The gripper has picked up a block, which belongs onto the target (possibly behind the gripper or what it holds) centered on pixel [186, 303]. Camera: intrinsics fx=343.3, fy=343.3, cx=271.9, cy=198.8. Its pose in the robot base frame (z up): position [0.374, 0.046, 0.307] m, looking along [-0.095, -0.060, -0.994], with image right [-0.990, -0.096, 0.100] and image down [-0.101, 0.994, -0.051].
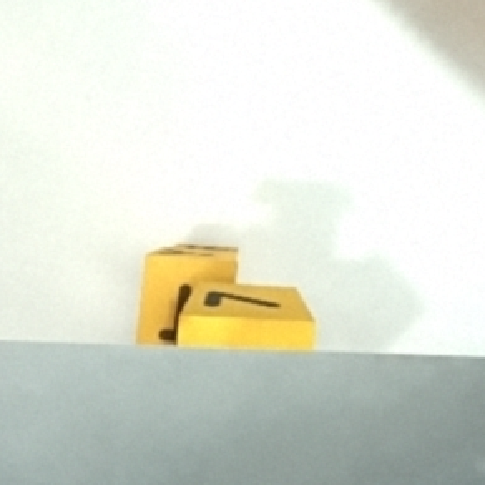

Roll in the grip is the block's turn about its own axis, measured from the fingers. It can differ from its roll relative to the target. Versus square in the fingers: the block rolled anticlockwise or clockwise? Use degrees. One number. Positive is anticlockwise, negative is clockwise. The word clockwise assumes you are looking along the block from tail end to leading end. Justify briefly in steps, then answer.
Across its leading end, its midline runs from (194, 331) to (292, 335)
Square in the fingers, that would run from (194, 331) to (292, 335)
So it's rolled about 0°
=> 0
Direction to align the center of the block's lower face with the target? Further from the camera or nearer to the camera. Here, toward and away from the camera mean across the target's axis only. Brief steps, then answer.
Leading end at (243, 333), target at (186, 303)
Gap along the axis ≈ 17.3 mm
Pushed straight on, it lands at (243, 322)
Its miss has a component of 7.7 px further from the camera
Scale that way ≈ 1.87 px/mm
Offset = 7.7 / 1.87 = 4.1 mm
=> Nearer
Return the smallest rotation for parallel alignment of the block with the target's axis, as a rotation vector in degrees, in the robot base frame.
[3, -1, 0]
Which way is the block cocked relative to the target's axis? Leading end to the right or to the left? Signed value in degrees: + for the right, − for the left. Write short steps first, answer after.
Leading end at (243, 333)
10 mm back along its center line: (243, 341)
If it were straight, that would be at (244, 340)
The difference has a component of 0.2 px to the left
At about 2.12 px/mm, that's 0.2 / 2.12 = 0.1 mm
Its tail end leans asin(0.1 / 10) = 1° that way, so its leading end points to the right
=> 1
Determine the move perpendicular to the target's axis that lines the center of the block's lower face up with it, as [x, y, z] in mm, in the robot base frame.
[31.5, -8.1, 0.0]
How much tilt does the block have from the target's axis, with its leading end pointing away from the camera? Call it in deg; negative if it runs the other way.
-3
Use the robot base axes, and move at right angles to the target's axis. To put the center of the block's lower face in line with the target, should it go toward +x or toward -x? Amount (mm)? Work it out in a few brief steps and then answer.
Move to the right ≈ -32.3 mm, along [-0.99, 0.13, 0.00]
Move further from the camera ≈ -4.1 mm, along [0.13, 0.99, 0.00]
x: -32.3 × -0.99 + -4.1 × 0.13 = 31.4 mm
=> +x, 31.4 mm
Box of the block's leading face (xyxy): [190, 281, 296, 384]
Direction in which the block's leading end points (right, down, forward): [-0.08, 0.00, 1.00]
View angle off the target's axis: 16°
